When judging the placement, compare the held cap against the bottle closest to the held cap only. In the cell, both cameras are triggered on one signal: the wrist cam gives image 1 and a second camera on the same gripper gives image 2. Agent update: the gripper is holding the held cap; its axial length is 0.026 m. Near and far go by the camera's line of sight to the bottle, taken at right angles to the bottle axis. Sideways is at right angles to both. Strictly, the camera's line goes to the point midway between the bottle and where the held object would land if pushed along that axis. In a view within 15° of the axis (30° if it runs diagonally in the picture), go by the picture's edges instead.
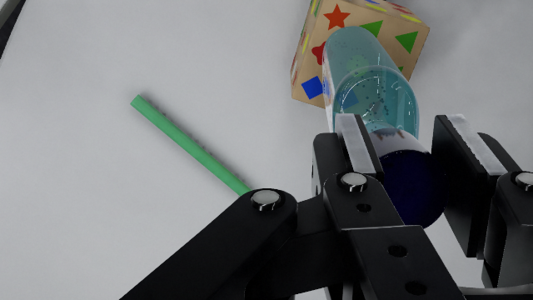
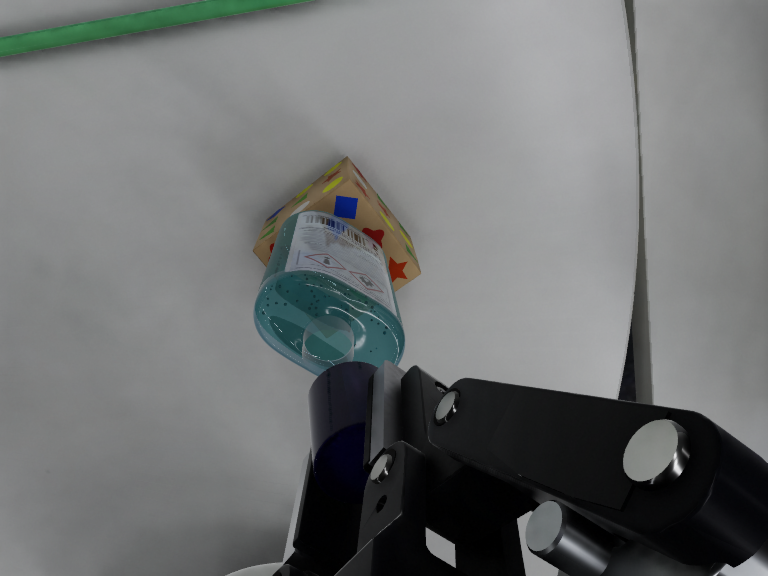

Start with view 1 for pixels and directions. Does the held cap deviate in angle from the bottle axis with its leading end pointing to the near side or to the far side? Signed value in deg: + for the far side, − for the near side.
+7
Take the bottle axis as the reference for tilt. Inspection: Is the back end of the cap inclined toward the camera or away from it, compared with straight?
The back end is inclined 7° toward the camera.
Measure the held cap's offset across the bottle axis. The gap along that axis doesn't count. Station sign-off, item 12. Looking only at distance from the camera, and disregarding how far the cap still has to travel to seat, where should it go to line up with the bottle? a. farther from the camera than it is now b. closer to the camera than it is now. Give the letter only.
a
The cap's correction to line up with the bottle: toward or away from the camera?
Away
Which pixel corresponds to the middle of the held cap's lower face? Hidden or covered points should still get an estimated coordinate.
(387, 164)
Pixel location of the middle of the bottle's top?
(379, 142)
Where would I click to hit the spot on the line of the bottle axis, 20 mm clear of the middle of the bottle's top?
(388, 166)
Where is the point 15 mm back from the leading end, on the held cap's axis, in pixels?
(396, 179)
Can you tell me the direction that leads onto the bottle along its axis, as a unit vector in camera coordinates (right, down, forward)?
[0.04, -0.39, 0.92]
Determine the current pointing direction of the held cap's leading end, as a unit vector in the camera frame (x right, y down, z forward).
[0.03, -0.26, 0.96]
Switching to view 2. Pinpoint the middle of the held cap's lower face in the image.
(351, 397)
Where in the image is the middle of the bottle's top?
(327, 339)
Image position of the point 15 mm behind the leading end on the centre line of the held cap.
(358, 434)
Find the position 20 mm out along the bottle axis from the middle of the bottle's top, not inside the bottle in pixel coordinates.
(326, 370)
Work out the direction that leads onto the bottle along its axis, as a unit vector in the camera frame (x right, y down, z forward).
[-0.07, -0.35, 0.94]
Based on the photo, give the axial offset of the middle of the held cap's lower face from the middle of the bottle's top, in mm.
32
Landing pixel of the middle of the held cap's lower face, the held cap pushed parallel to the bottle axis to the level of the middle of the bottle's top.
(349, 344)
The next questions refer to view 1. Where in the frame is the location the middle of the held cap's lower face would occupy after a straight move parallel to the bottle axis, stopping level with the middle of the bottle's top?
(373, 126)
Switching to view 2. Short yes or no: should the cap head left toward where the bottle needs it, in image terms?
Yes
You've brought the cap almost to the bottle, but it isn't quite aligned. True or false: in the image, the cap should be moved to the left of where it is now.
True
